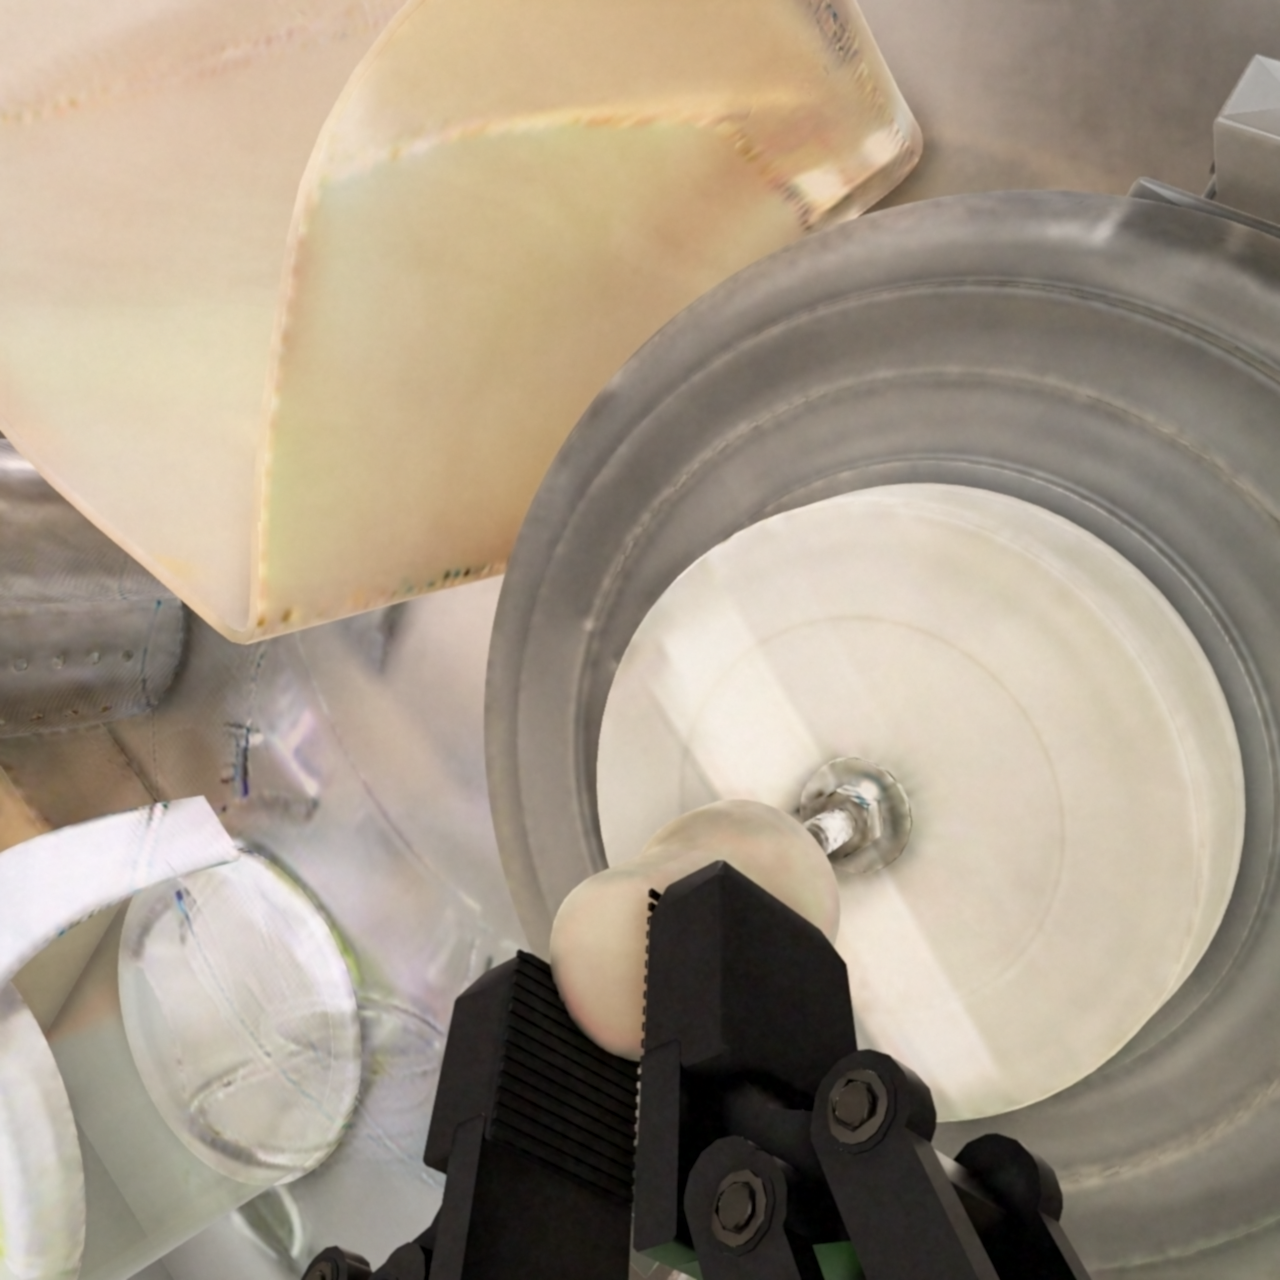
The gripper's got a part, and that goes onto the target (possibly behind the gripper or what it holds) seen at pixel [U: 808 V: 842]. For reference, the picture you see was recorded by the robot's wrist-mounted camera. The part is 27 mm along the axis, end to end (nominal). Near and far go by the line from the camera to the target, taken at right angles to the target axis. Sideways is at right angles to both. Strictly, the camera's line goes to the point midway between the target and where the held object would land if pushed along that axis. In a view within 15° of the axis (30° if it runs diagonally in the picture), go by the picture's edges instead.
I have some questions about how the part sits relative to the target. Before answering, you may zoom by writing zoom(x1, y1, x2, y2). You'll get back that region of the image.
zoom(570, 750, 860, 1040)
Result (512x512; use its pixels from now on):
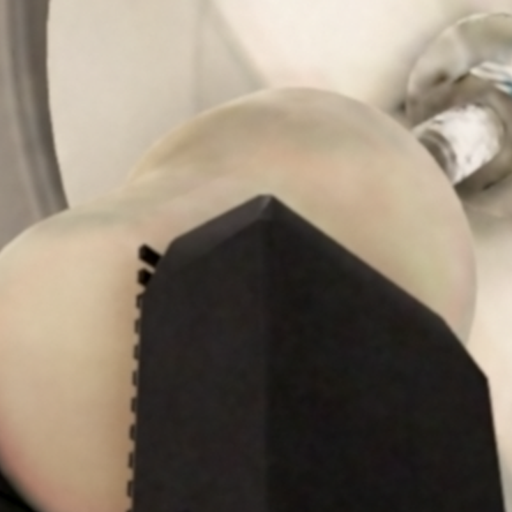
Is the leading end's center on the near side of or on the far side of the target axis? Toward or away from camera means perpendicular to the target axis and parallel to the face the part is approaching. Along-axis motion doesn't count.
Far side
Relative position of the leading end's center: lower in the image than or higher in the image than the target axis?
Lower
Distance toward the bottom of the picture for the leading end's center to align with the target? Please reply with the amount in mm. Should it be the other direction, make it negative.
-2
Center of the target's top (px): (421, 164)
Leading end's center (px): (315, 257)
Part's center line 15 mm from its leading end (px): (202, 324)
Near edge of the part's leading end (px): (450, 175)
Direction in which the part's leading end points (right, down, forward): [0.51, -0.06, 0.86]
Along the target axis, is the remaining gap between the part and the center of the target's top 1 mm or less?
No
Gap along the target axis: 14 mm
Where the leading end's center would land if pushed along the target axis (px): (402, 203)
